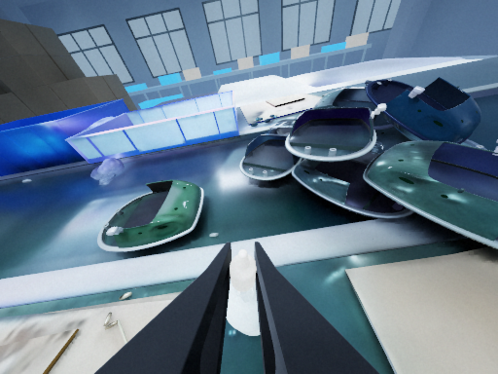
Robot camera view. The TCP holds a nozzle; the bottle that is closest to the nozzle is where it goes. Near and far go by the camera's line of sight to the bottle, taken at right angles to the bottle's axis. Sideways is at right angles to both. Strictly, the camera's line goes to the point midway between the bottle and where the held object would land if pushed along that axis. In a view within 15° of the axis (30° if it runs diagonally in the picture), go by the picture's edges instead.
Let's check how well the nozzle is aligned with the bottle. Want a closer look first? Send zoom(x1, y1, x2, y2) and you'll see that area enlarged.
zoom(190, 220, 290, 320)
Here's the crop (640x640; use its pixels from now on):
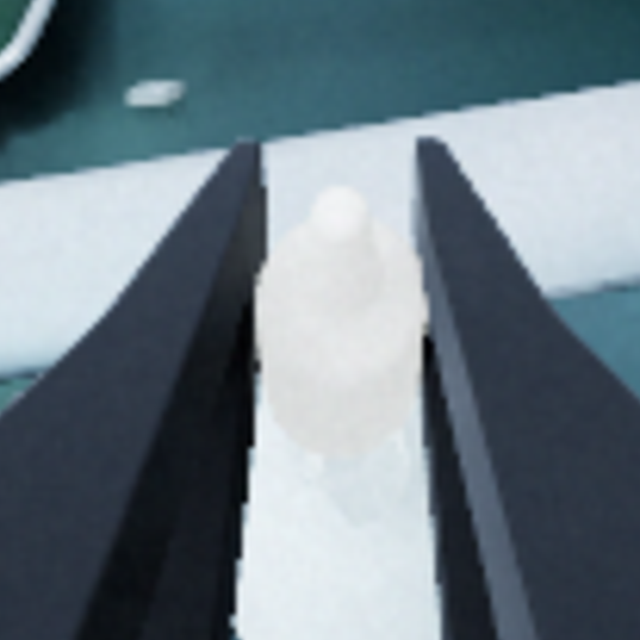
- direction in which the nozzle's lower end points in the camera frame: [0.00, 0.76, 0.65]
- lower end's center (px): [342, 364]
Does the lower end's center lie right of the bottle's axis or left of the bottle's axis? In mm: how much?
right, 3.7 mm
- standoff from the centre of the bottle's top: 17.8 mm
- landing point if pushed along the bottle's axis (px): [368, 416]
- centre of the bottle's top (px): [336, 425]
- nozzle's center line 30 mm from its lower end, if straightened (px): [279, 243]
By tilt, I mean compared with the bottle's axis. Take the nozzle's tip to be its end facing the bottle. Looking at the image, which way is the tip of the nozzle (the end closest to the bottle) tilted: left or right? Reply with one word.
left
